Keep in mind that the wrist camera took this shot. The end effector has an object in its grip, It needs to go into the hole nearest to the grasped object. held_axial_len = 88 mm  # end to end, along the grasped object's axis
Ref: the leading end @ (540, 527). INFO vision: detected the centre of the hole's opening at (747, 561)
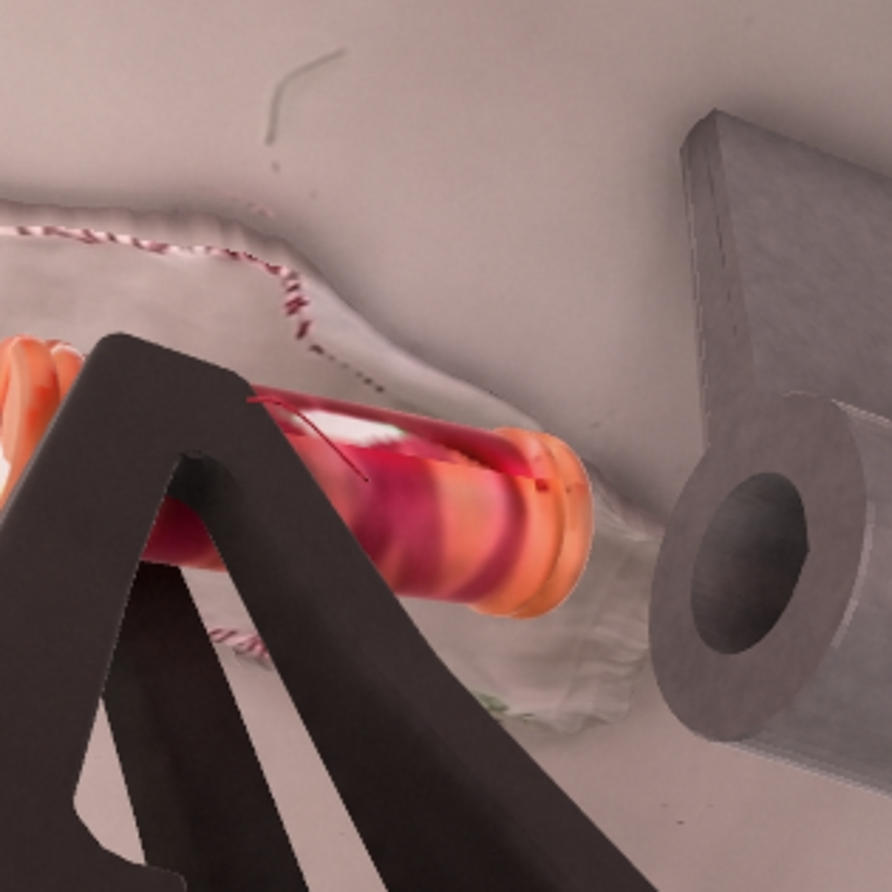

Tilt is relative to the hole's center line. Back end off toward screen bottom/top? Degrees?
Toward screen bottom, 8°

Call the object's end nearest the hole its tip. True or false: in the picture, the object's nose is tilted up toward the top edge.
True

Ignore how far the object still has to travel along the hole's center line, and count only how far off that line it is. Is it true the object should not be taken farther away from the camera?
No

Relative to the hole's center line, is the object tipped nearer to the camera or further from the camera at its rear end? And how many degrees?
nearer, 12 degrees

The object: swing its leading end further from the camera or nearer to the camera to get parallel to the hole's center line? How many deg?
nearer, 12 degrees
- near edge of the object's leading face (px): (598, 545)
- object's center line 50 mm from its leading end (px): (88, 452)
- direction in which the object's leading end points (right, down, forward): [0.91, 0.19, 0.37]
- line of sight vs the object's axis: 54 degrees
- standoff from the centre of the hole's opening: 26 mm
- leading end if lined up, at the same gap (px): (533, 488)
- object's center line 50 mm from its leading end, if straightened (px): (81, 371)
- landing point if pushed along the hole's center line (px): (760, 602)
